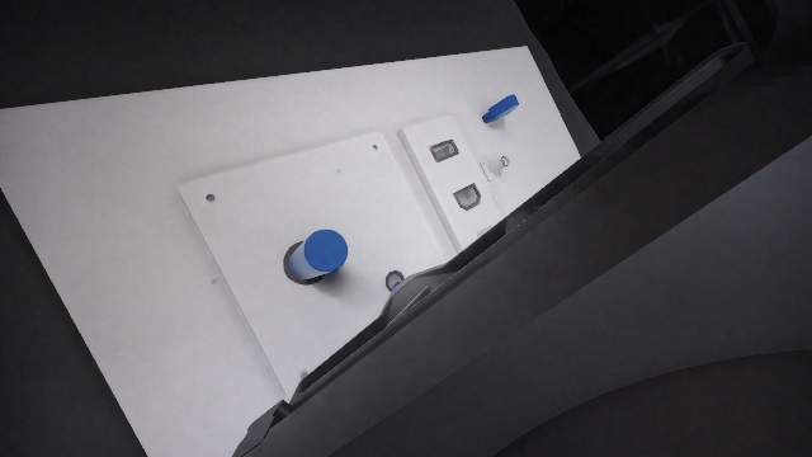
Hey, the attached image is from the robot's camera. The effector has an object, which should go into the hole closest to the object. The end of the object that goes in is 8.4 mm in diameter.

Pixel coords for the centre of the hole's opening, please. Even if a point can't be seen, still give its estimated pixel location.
(395, 281)
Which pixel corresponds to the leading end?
(399, 289)
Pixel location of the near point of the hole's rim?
(388, 282)
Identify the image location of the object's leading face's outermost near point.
(391, 289)
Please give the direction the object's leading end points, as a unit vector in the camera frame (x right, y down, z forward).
[-0.32, 0.03, 0.95]
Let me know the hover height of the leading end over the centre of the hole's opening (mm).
5.1 mm
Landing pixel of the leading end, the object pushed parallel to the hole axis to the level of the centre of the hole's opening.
(395, 289)
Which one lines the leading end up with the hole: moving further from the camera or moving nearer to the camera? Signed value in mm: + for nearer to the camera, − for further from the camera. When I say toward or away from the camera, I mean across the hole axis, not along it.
-0.6
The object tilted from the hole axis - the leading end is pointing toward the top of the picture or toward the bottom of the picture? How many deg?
Hard to tell from this view: probably between 27.0° up and 18.0° down. A closer look or another angle would help.
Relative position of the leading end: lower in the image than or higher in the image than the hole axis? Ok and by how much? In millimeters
lower, 4.1 mm
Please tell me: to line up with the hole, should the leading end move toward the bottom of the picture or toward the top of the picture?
up
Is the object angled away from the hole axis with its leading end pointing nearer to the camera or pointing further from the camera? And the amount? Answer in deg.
Can't tell exactly from this view: probably between 1.0° further and 46.0° further. I'd look again from closer, or from another side.
